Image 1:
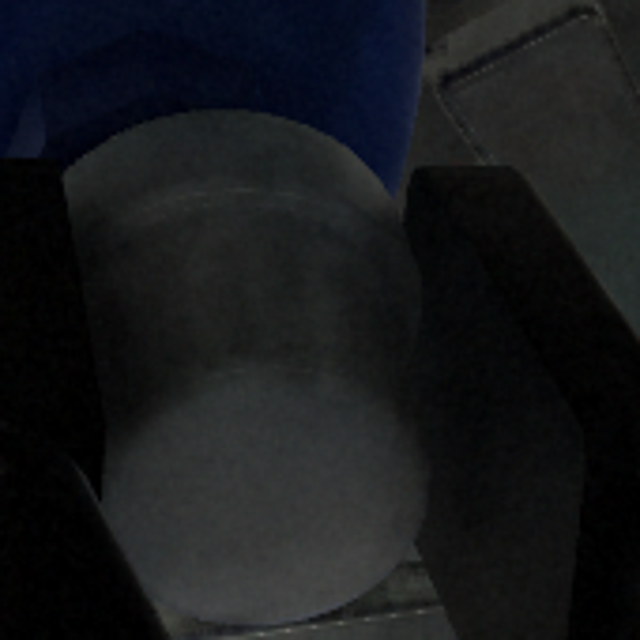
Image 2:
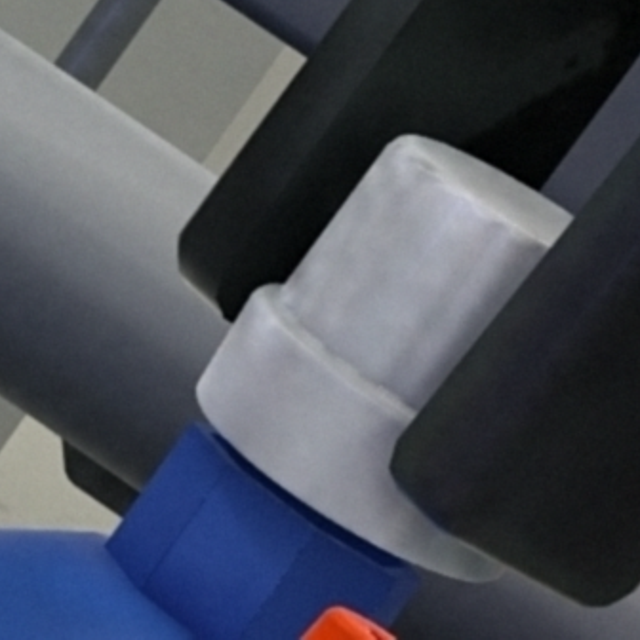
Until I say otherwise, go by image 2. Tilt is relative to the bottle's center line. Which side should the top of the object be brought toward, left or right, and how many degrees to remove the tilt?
Right, 3°
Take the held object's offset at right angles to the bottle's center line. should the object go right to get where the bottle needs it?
no
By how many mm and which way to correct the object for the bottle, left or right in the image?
1 mm left
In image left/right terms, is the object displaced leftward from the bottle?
No
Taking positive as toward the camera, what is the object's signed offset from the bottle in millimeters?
+3 mm
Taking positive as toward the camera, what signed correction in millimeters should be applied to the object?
-3 mm
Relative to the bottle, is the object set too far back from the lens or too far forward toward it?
Too far forward toward the lens, 3 mm.
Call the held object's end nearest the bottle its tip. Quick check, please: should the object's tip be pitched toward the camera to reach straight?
Yes
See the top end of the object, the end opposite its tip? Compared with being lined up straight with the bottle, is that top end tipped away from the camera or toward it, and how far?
Toward the camera, 7 degrees.
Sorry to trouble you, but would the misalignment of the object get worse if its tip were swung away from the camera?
Yes
